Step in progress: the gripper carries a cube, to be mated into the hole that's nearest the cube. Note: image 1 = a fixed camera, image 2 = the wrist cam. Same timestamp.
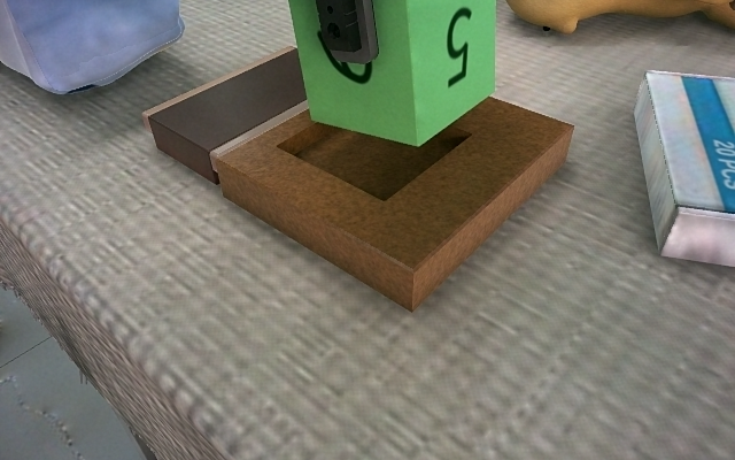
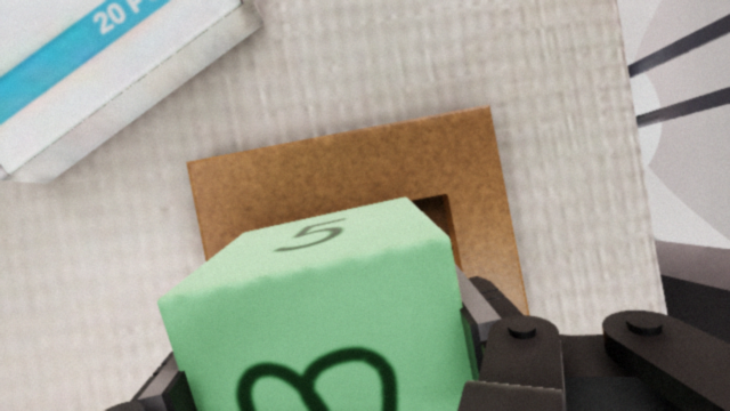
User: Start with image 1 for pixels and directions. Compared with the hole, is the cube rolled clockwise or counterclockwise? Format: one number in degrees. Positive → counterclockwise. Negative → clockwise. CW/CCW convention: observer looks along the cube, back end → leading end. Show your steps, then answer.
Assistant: Across its leading end, its midline runs from [353, 96] to [460, 118]
Matched to the hole, that would run from [354, 96] to [459, 118]
So it's rolled about 2° counterclockwise
Final answer: +2
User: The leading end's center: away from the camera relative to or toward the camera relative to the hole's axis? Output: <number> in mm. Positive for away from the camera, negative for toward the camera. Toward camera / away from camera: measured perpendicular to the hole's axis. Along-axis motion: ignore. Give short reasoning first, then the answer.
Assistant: Image 1: leading end at [403, 106], hole at [375, 140]
Image 2: leading end at [343, 291], hole at [385, 285]
Let g be the gap along the axis, d the offset away from image 1's camera, and s the offset to the right in image 1
s ≈ 13.9 mm
In image 1 it looks 16.1 mm out along the axis: 0.85 g + 0.53 d - 0.02 s = 16.1
In image 2 it looks -16.8 mm across the axis (right is positive): -0.86 d - 0.51 s = -16.8
Solving: g = 12.2 mm, d = 11.3 mm
Final answer: +11.3
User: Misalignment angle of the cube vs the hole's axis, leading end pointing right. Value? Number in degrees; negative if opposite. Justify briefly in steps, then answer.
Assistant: Leading end at [403, 106]
30 mm back along its center line: [397, 46]
If it were straight, that would be at [404, 48]
The difference has a component of 6.9 px left
At about 2.17 px/mm, that's 6.9 / 2.17 = 3.2 mm
Its back end leans asin(3.2 / 30) = 6° that way, so its leading end points right
Final answer: +6
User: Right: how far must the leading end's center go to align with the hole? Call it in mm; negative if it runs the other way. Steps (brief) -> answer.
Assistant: Leading end at [403, 106], hole at [375, 140]
Gap along the axis ≈ 12.2 mm
Pushed straight in, it lands at [402, 128]
Its miss has a component of 27.7 px right
Scale that way ≈ 1.99 px/mm
Offset = 27.7 / 1.99 = 13.9 mm
Final answer: -13.9
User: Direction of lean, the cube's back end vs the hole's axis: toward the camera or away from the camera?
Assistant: Away
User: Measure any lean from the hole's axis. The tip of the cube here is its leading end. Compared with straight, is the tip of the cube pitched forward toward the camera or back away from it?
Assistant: The tip is pitched forward toward the camera.
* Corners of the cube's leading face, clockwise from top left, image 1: [310, 121], [391, 75], [495, 92], [419, 148]
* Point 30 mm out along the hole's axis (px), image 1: [374, 84]
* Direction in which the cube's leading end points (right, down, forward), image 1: [0.12, 0.81, 0.57]
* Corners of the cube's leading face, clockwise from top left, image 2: [242, 232], [407, 196], [437, 347], [283, 381]
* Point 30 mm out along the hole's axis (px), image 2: [391, 304]
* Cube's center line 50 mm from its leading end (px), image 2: [339, 361]
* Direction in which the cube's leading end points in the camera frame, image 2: [-0.03, -0.16, 0.99]
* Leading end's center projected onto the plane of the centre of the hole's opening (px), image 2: [344, 285]
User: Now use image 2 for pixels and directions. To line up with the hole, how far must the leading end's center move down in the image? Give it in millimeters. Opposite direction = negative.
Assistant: +0.4
